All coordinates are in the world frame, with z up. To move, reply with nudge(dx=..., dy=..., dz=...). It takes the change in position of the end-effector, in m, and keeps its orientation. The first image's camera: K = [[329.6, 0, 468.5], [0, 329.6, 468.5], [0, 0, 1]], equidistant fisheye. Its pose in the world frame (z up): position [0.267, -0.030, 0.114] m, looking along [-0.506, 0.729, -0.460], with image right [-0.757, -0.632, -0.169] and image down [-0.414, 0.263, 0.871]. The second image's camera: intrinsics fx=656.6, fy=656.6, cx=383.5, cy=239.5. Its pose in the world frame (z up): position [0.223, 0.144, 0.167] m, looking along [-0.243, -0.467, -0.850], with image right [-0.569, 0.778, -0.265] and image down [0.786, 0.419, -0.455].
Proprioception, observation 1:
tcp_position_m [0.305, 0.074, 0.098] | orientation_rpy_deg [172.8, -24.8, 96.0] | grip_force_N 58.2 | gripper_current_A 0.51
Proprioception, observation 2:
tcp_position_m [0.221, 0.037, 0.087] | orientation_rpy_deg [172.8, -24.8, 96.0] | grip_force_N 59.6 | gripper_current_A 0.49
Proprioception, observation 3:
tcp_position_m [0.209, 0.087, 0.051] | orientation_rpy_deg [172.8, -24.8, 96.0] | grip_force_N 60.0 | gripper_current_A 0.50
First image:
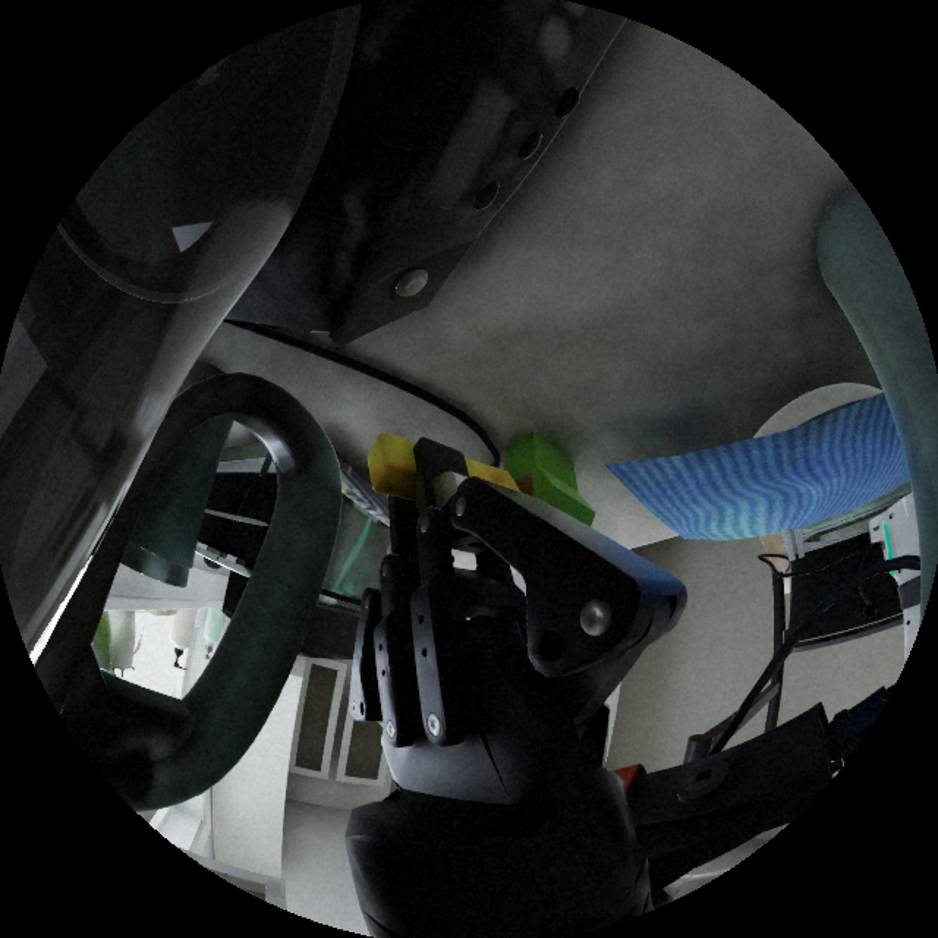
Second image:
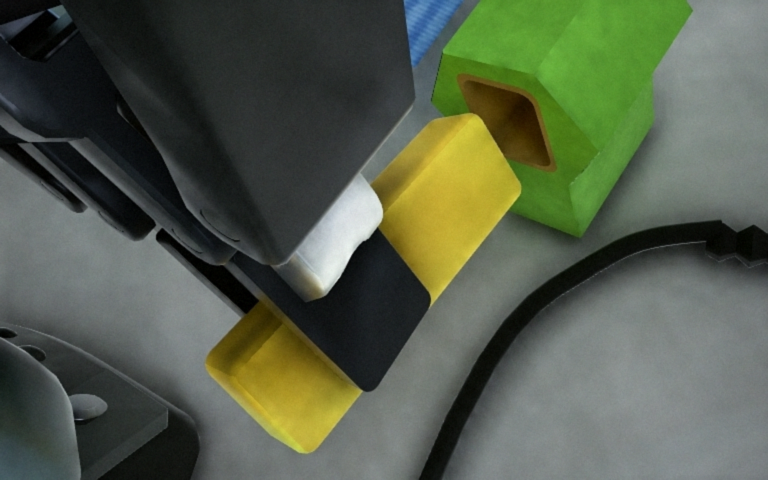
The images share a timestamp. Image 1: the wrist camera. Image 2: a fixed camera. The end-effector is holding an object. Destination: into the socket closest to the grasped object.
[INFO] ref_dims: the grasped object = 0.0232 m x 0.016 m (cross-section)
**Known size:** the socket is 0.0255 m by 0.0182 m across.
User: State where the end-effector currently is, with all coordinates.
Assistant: [0.209, 0.087, 0.051]

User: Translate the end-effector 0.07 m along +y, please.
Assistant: nudge(dx=0.000, dy=0.070, dz=0.000)
